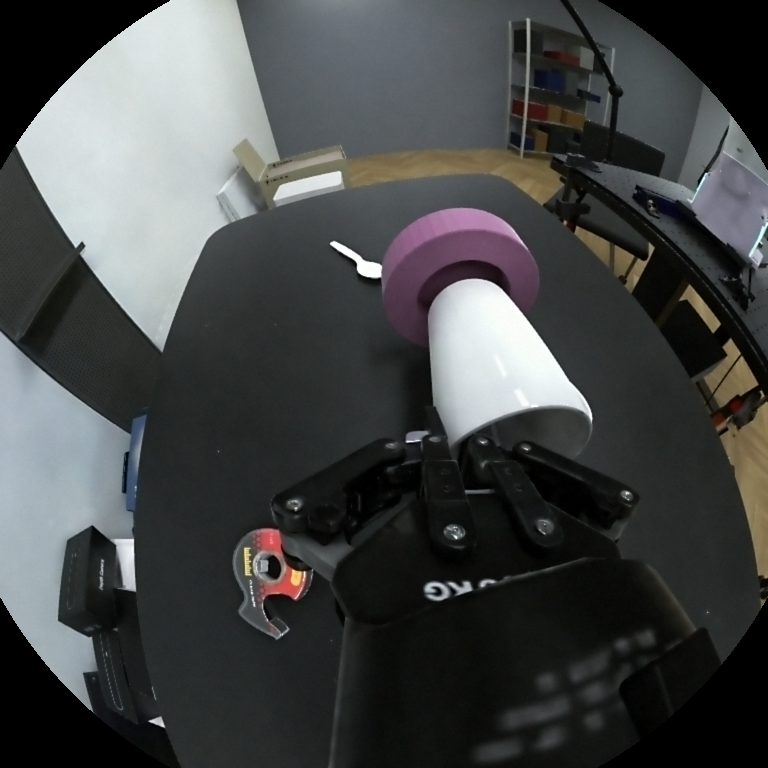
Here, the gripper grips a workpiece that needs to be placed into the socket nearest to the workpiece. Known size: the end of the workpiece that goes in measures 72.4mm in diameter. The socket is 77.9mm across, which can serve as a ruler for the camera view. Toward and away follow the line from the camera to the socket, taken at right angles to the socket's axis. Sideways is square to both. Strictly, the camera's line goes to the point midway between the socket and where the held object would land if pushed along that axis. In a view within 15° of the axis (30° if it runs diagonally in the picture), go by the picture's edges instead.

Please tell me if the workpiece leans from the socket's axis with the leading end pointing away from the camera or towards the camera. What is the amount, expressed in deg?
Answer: Away, 12 degrees
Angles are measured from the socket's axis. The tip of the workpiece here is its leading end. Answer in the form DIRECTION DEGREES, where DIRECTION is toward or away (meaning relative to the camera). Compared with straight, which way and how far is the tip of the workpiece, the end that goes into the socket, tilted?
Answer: away 12
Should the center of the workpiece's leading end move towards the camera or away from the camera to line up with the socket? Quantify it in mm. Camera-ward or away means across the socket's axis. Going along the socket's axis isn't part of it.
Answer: Towards, 10.3 mm
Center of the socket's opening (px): (464,299)
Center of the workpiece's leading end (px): (469,316)
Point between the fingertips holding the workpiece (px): (439,423)
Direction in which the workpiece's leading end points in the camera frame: [-0.01, -0.72, 0.69]
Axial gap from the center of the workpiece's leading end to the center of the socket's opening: 9.0 mm
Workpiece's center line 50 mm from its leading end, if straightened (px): (486,367)
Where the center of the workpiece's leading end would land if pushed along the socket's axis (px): (467,308)
